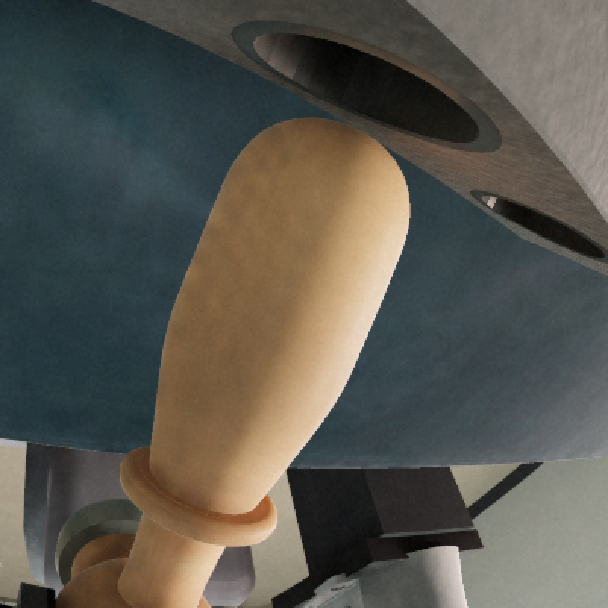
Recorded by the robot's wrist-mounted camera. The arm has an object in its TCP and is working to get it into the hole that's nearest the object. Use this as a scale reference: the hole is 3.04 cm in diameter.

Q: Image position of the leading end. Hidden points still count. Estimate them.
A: [346, 133]
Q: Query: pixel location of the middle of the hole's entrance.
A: [365, 90]
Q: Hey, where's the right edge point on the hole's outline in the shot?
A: [473, 141]
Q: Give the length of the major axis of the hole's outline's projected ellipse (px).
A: 244 px
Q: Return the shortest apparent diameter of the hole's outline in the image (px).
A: 59 px
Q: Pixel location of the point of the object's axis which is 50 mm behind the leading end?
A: [229, 418]
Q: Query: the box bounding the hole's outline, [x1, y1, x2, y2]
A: [254, 32, 479, 142]
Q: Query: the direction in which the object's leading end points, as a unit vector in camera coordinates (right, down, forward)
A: [0.38, -0.92, -0.03]
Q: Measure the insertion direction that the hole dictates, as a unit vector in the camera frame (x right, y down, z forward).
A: [0.38, -0.89, -0.24]
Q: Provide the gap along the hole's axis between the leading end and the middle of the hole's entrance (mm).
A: 3.4 mm
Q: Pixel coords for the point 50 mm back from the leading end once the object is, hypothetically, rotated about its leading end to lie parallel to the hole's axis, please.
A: [234, 397]
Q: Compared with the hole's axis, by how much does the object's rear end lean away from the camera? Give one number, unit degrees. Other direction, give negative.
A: -12
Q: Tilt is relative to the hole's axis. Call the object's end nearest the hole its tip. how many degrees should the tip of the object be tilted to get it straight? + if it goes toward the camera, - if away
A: +12°
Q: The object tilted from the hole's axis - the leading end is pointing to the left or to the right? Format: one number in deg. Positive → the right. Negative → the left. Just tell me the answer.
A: -1
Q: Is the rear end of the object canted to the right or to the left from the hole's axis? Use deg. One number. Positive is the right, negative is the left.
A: 1
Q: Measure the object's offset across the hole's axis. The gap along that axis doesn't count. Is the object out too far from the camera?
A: Yes
